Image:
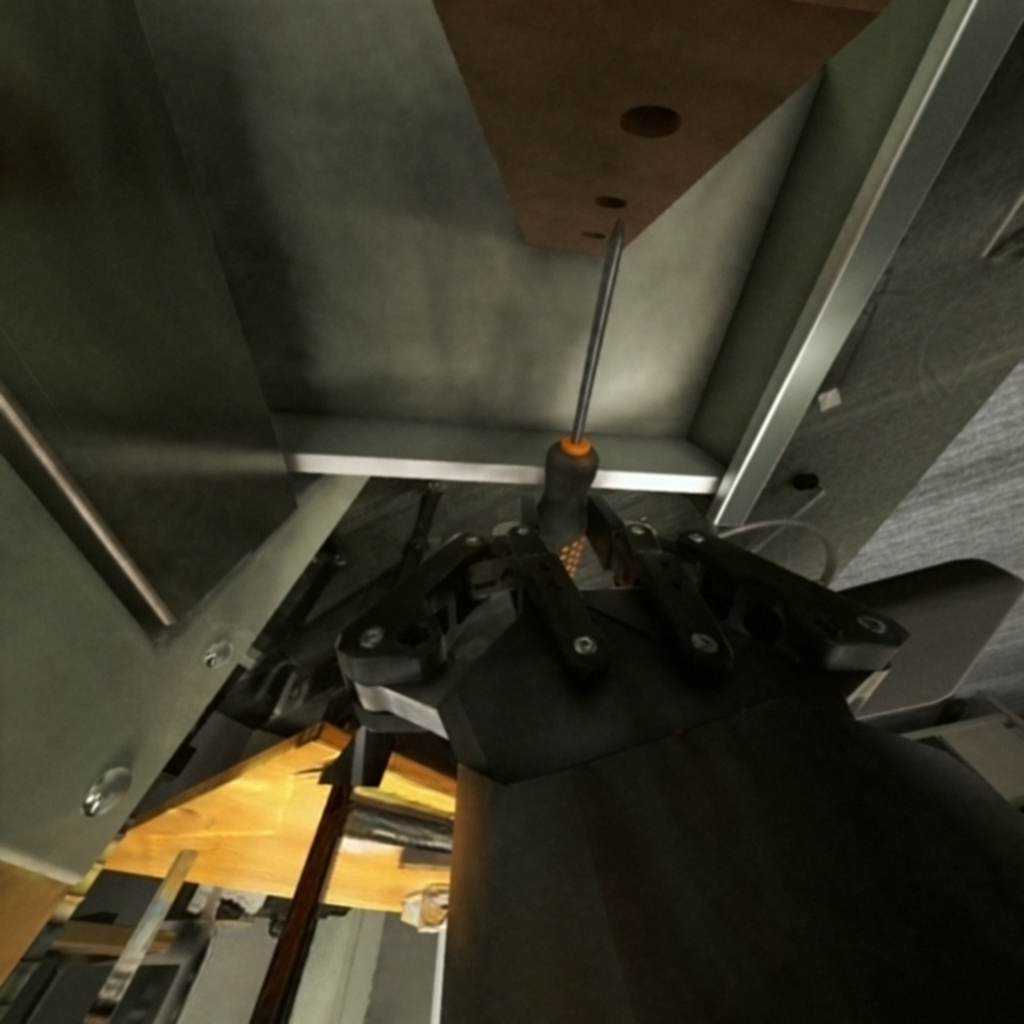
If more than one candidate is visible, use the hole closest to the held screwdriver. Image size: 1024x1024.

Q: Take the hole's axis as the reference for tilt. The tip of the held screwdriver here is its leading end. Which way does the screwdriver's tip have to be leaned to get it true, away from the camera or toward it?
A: Away
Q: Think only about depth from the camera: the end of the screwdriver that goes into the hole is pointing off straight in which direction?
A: Toward the camera
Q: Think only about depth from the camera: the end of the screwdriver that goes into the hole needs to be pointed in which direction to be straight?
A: Away from the camera
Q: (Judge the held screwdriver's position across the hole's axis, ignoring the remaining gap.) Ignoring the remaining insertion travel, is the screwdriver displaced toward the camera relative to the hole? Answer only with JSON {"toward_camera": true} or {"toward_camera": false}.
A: {"toward_camera": false}
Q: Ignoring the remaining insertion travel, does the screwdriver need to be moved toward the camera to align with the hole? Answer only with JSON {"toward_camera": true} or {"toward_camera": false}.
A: {"toward_camera": true}
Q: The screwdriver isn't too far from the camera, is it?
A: Yes, it is.
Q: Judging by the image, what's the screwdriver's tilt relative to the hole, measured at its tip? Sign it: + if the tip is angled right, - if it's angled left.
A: -3°
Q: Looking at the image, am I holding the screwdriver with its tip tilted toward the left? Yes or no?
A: Yes
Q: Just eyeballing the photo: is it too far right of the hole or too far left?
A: It's too far right.
